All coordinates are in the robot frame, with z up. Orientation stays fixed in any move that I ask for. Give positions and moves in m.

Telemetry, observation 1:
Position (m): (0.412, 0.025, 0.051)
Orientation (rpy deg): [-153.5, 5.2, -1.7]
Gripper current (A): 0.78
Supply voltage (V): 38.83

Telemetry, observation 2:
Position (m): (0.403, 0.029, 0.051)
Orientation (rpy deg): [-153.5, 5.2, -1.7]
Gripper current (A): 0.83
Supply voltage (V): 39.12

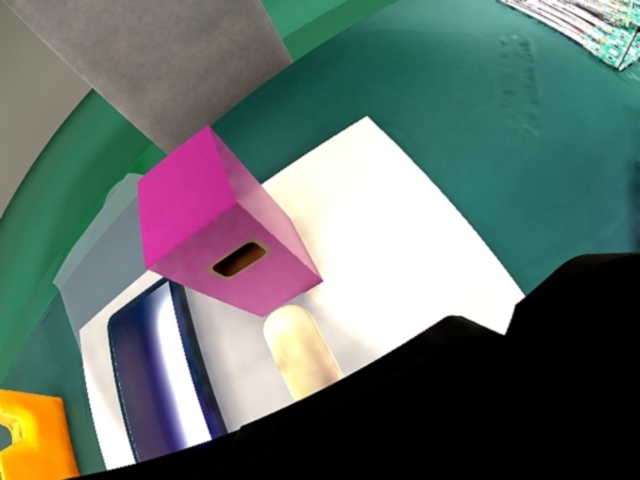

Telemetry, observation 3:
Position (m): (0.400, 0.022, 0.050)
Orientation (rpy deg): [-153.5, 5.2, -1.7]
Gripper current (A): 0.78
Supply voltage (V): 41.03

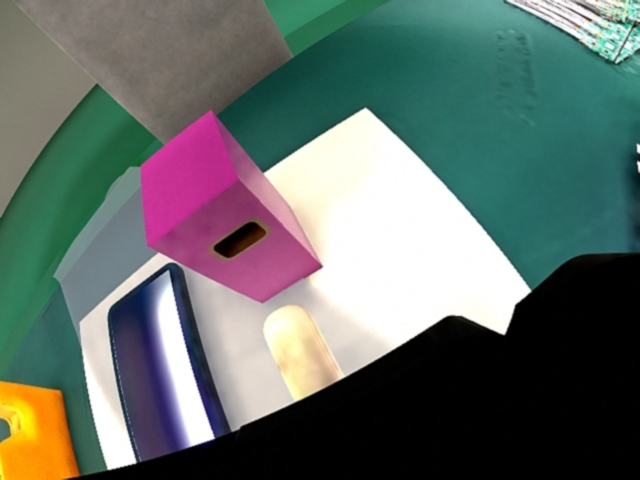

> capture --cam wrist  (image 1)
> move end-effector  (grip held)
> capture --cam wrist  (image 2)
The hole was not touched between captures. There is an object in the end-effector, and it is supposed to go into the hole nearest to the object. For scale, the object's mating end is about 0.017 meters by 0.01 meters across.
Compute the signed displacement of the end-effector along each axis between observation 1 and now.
(-0.012, -0.003, -0.001)
